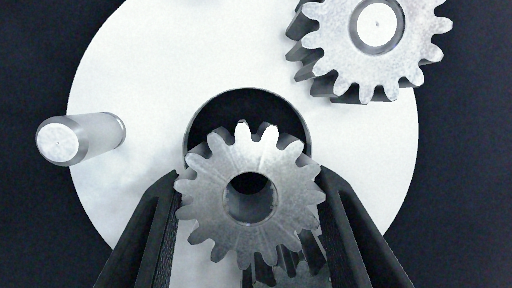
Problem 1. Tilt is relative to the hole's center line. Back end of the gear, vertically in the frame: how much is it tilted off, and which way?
3.6°, up

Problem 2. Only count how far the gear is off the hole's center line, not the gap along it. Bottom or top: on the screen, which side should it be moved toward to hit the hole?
top

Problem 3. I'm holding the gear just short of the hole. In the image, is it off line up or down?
down
